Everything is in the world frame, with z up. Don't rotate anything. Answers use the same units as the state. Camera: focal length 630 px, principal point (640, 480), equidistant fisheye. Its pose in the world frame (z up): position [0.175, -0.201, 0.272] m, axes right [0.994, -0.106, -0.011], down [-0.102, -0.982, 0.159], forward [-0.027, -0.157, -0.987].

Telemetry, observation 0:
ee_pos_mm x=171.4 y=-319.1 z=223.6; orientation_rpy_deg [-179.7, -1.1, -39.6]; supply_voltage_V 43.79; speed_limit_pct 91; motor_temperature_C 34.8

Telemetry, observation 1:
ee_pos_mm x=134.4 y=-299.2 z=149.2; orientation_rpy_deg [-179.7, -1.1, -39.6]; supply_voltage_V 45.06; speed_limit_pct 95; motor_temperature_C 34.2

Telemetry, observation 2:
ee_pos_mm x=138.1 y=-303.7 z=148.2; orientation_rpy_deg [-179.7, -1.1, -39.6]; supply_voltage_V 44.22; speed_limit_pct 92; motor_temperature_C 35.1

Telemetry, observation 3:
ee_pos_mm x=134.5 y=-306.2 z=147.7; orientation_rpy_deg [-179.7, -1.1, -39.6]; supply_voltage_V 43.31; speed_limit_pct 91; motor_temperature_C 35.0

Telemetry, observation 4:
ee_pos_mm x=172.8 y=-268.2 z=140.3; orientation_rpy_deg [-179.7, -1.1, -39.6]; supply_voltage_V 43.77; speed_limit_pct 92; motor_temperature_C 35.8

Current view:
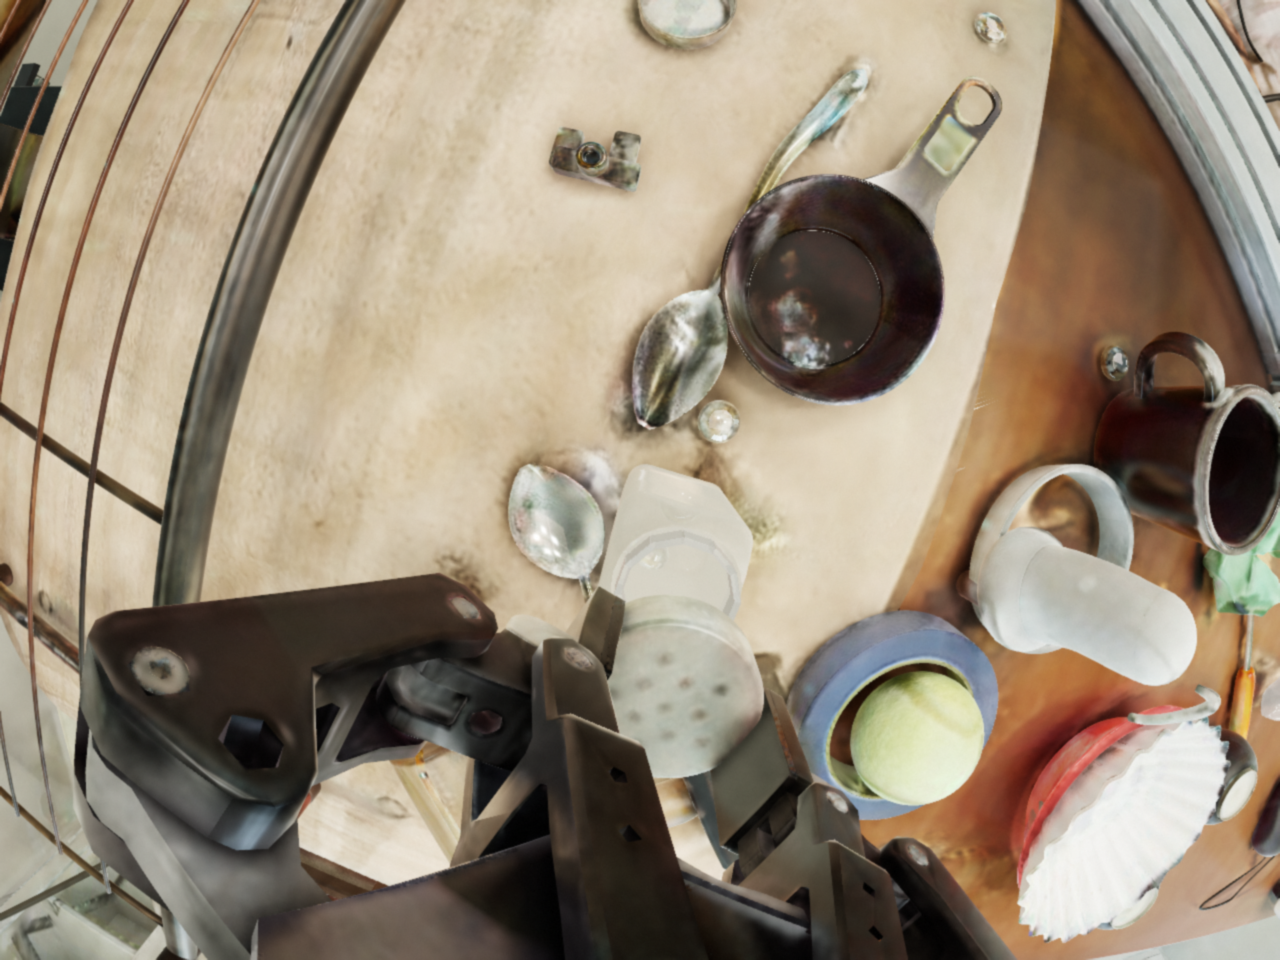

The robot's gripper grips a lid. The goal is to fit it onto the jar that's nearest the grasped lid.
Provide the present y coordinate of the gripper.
-268.2 mm

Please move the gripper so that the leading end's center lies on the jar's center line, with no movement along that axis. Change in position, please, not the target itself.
x=4.6 y=6.4 z=0.0

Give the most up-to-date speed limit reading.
92%

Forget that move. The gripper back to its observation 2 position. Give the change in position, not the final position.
x=-34.7 y=-35.5 z=7.9
